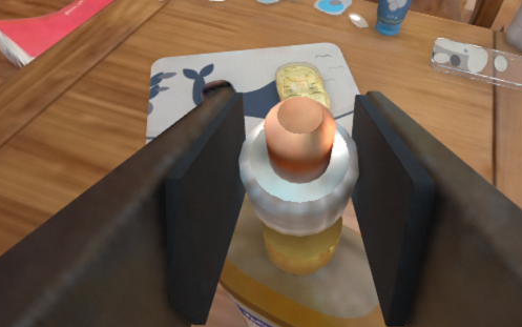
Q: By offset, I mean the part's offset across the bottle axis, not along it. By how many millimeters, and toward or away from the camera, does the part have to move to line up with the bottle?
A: 7.6 mm toward the camera.
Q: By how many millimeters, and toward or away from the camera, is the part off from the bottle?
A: 7.6 mm away from the camera.
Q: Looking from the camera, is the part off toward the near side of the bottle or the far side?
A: Far side
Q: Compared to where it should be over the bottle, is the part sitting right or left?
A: left
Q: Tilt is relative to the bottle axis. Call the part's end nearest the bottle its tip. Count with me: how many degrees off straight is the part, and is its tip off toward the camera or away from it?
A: 7.8 degrees, away from the camera.
